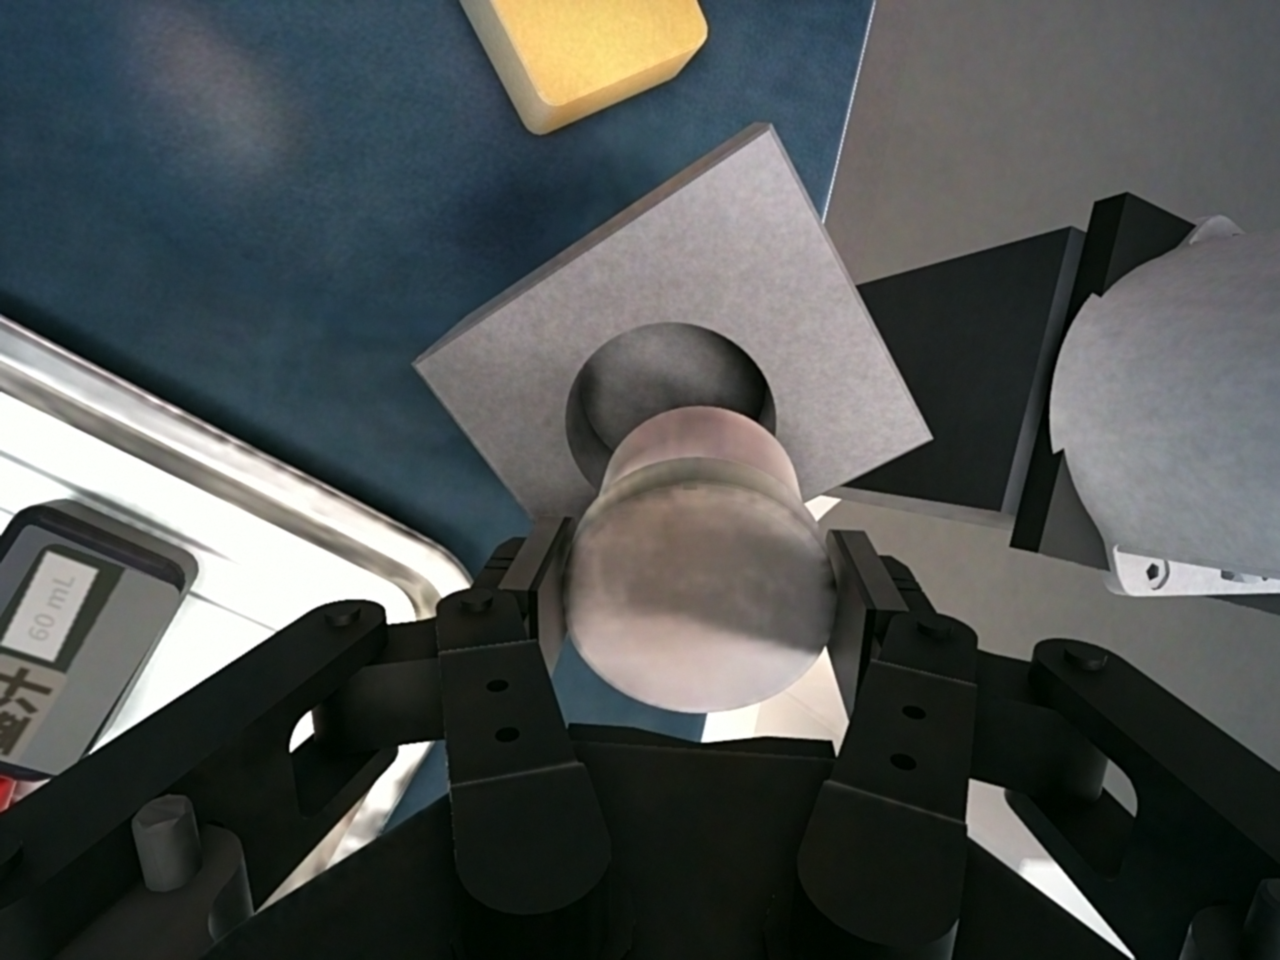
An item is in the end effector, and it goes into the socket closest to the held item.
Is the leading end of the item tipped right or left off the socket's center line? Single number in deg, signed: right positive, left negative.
1.0
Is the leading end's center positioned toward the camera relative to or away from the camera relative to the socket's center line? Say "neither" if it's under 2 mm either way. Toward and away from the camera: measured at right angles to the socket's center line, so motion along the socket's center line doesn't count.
away
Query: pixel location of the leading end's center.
(699,493)
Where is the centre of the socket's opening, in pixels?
(669,426)
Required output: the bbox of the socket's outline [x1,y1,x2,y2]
[565, 322, 776, 519]
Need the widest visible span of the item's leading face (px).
188 px
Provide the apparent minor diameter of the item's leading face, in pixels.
168 px
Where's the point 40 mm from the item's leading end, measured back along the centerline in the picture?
(697,582)
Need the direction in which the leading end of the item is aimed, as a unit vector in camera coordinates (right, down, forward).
[0.08, -0.43, 0.90]
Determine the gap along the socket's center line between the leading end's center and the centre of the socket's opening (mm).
9 mm
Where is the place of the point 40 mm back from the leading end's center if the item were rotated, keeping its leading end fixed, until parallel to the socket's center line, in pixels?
(700,582)
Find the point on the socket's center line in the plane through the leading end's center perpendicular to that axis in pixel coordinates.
(668,440)
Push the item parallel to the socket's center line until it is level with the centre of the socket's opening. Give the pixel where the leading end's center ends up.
(699,477)
